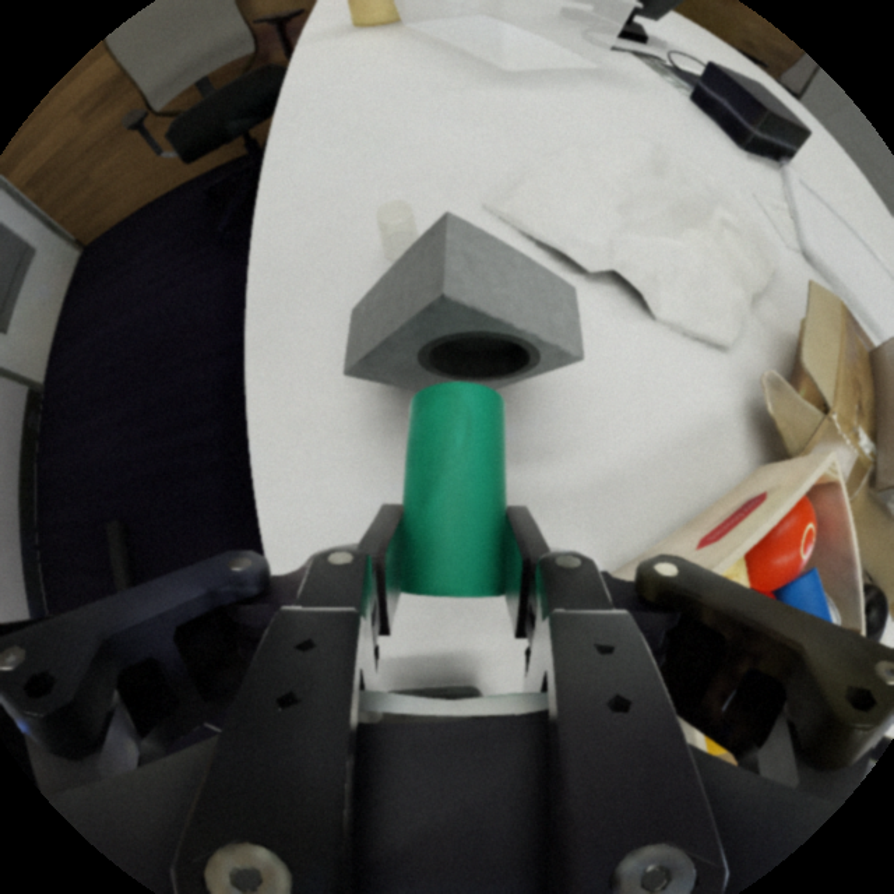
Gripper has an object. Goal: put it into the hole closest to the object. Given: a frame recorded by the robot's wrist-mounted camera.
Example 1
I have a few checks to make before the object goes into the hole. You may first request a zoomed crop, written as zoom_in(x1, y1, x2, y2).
zoom_in(220, 290, 590, 660)
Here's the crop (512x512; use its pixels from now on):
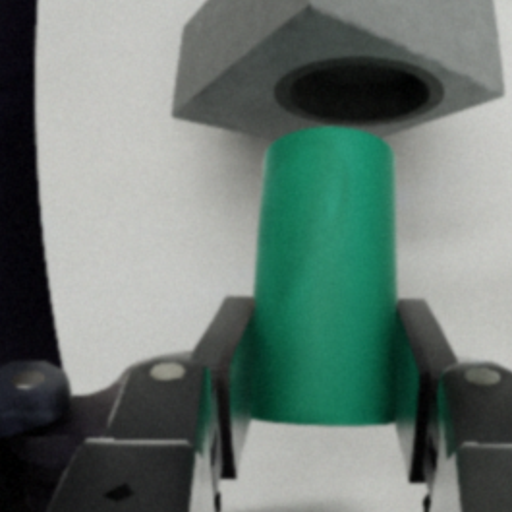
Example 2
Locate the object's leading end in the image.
(329, 157)
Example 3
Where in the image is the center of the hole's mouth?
(358, 96)
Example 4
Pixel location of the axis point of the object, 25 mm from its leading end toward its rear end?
(327, 259)
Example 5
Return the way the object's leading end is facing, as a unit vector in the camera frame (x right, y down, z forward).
[0.03, -0.94, 0.35]
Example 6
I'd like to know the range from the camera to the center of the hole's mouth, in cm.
13.3 cm
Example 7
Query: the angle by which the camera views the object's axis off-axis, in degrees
63
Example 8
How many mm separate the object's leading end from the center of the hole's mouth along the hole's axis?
18 mm
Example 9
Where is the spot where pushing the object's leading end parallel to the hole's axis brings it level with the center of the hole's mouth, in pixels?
(331, 86)
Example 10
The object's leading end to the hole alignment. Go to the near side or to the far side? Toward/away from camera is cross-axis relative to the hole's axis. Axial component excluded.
far side
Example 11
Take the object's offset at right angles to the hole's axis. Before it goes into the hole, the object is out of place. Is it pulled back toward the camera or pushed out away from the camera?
Pulled back
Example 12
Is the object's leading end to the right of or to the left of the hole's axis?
left
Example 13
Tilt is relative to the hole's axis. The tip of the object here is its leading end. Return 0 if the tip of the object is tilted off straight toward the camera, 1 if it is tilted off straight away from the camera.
1
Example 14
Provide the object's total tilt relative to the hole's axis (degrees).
10
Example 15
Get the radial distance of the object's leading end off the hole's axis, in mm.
9
